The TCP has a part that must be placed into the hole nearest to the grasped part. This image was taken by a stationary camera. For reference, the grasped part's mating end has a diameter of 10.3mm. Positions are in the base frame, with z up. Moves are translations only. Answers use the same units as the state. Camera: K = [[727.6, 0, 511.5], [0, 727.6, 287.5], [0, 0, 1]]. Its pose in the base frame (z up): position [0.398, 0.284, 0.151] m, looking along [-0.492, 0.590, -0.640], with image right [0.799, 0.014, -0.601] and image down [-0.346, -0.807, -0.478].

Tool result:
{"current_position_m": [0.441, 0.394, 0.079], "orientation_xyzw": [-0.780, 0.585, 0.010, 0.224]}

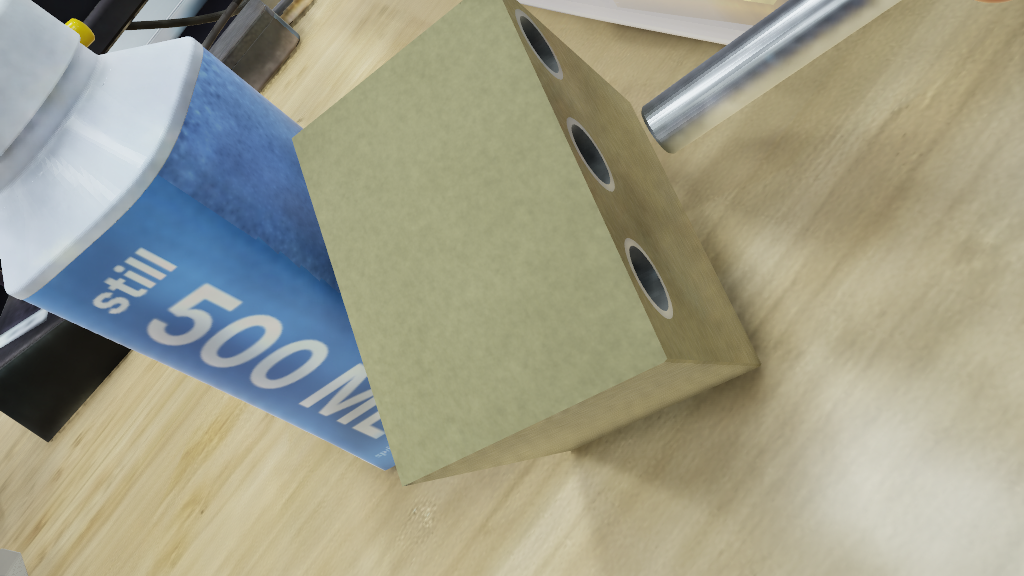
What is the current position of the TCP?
[0.441, 0.394, 0.079]
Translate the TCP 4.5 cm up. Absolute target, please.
[0.441, 0.394, 0.124]
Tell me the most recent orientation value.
[-0.780, 0.585, 0.010, 0.224]
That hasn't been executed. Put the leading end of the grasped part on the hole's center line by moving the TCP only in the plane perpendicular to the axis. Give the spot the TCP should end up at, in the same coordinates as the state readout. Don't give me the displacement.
[0.441, 0.391, 0.085]
